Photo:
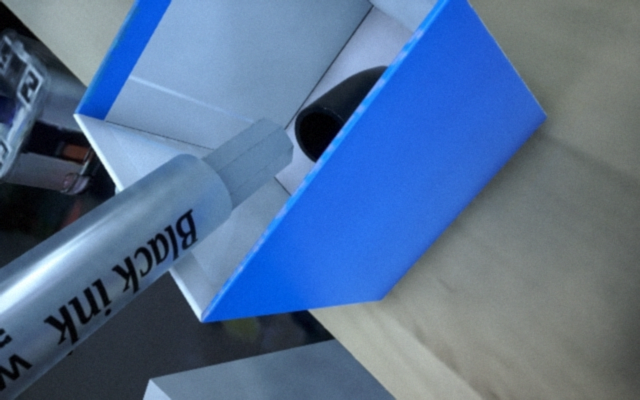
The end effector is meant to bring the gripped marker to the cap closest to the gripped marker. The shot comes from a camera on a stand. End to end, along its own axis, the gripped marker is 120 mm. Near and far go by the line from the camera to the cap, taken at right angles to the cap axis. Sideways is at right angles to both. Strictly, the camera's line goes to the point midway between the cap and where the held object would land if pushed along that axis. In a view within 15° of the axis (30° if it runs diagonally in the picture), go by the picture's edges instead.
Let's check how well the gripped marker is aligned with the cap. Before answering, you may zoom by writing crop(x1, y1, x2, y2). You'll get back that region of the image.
crop(90, 30, 360, 300)
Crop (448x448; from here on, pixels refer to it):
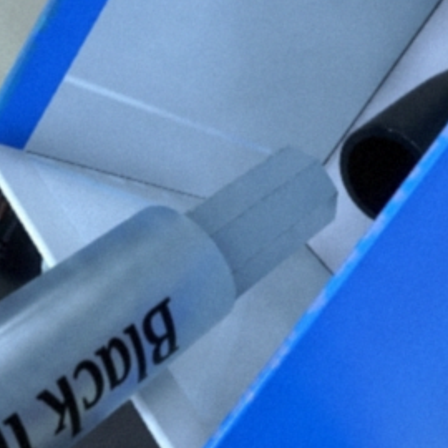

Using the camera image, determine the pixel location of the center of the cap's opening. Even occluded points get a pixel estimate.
(386, 179)

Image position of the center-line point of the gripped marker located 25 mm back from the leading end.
(206, 258)

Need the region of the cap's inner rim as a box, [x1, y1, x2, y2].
[347, 136, 426, 220]

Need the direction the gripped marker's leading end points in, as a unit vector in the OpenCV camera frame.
[0.54, -0.53, 0.65]

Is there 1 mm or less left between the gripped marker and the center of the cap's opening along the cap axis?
no

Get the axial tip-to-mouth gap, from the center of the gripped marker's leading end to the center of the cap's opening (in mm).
17

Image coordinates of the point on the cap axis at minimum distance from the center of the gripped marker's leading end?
(338, 220)

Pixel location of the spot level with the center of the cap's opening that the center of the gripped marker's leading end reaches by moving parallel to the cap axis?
(353, 148)

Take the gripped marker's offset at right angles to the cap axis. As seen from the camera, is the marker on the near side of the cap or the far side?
far

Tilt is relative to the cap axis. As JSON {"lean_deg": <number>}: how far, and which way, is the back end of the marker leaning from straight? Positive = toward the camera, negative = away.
{"lean_deg": -2.8}
